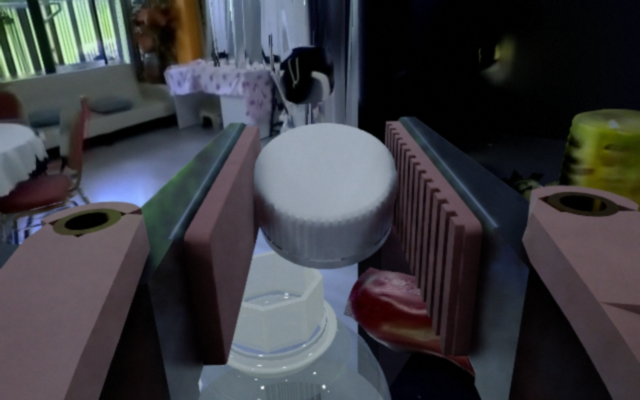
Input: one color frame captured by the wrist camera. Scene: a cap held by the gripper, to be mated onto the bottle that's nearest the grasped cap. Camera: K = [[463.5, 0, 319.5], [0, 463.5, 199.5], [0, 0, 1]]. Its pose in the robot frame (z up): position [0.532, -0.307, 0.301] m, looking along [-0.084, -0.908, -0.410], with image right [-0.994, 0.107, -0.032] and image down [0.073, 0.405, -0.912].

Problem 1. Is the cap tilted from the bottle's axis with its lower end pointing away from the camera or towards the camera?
away
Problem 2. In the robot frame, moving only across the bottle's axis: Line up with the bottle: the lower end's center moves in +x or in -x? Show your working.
Move right ≈ -13.8 mm, along [-1.00, 0.03, 0.00]
Move away from the camera ≈ -1.8 mm, along [-0.03, -1.00, 0.00]
x: -13.8 × -1.0 + -1.8 × -0.03 = 13.9 mm
Final answer: +x
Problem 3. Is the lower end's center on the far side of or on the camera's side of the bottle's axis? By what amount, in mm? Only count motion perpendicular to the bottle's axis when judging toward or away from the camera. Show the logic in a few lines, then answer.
Lower end at (325, 213), bottle at (269, 277)
Gap along the axis ≈ 14.9 mm
Pushed straight on, it lands at (327, 269)
Its miss has a component of 4.2 px away from the camera
Scale that way ≈ 2.31 px/mm
Offset = 4.2 / 2.31 = 1.8 mm
Final answer: far side, 1.8 mm
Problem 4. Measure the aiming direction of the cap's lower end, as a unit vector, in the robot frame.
[-0.03, -0.40, -0.92]
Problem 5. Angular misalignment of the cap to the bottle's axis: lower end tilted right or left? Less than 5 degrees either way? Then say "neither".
neither
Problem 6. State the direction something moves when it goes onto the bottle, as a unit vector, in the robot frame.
[0.00, 0.00, -1.00]
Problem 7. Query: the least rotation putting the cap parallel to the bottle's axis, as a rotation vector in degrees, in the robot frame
[23, -2, 0]
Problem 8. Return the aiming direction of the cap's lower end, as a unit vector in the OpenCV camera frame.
[0.02, 0.67, 0.74]
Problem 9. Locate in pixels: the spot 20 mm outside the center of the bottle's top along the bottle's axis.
(262, 200)
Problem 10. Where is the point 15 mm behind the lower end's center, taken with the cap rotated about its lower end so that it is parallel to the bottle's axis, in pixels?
(323, 150)
